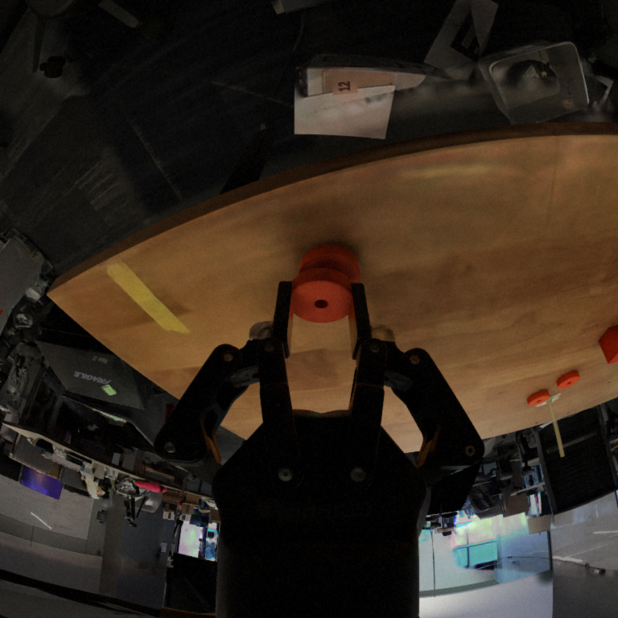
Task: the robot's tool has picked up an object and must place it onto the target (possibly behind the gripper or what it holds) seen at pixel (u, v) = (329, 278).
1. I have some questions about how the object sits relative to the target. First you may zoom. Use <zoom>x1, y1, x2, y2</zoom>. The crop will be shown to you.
<zoom>240, 200, 390, 350</zoom>
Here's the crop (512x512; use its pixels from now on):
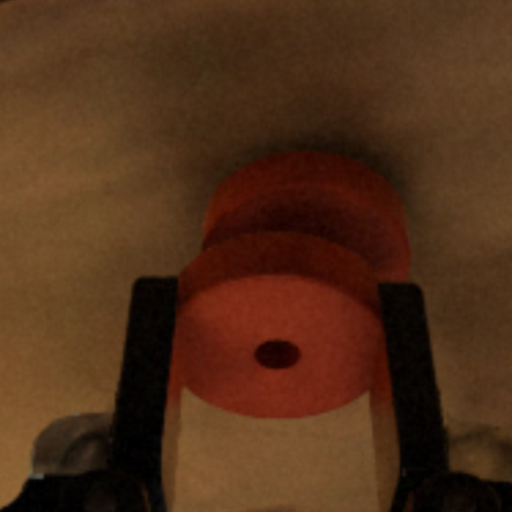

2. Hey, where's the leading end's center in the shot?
(278, 307)

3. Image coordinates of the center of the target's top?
(305, 266)

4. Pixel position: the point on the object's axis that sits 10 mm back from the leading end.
(277, 353)

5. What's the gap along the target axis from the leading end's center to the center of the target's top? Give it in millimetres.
10 mm

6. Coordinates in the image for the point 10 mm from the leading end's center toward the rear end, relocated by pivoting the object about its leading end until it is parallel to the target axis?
(277, 352)

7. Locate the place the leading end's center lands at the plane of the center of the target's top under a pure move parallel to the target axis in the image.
(278, 267)
